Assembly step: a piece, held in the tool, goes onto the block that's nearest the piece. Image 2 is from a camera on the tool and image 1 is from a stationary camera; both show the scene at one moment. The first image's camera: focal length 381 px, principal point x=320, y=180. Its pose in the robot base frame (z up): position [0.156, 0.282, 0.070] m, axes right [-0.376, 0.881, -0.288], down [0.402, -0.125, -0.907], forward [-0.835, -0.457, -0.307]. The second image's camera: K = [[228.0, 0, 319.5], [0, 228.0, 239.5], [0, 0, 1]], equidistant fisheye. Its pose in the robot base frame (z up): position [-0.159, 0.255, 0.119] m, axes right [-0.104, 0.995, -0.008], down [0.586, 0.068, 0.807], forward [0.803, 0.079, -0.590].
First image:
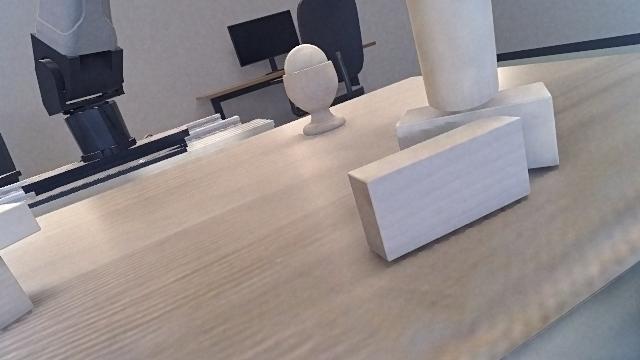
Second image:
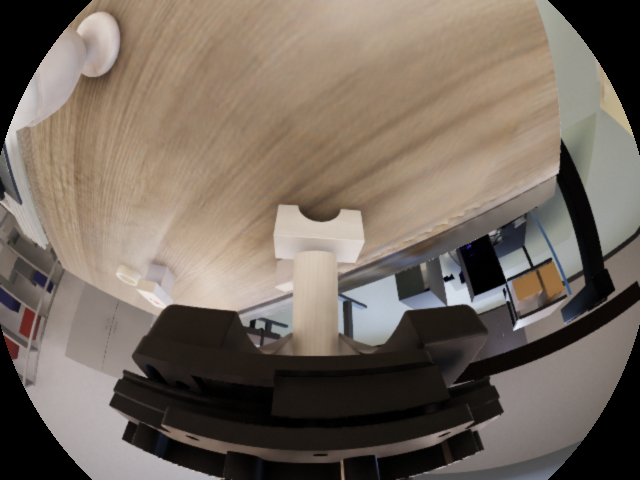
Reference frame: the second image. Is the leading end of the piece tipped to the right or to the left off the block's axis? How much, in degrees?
1 degree left
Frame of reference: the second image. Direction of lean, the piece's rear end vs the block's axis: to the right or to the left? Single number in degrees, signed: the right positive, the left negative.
+1
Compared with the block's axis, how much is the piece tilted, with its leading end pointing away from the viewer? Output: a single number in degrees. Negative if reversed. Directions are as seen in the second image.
-17
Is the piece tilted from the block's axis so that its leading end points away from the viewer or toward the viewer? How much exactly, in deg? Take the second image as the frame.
17 degrees toward
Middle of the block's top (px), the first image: x=467, y=103
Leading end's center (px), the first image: x=462, y=93
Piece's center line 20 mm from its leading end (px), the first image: x=455, y=50
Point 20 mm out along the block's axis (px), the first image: x=460, y=58
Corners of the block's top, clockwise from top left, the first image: x=405, y=109, x=543, y=80, x=552, y=95, x=393, y=126
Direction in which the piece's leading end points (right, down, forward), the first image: [0.35, 0.76, 0.55]
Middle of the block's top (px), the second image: x=317, y=250
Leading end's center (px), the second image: x=315, y=256
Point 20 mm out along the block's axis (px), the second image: x=317, y=275
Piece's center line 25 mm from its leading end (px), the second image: x=315, y=292
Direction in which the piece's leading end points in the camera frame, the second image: [0.00, -0.94, 0.34]
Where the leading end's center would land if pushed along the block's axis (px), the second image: x=315, y=250
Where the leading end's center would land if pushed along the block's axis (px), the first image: x=464, y=104
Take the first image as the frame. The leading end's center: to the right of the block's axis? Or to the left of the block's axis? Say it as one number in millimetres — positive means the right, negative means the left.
-2
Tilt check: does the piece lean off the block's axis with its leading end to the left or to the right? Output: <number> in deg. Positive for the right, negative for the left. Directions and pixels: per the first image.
-1
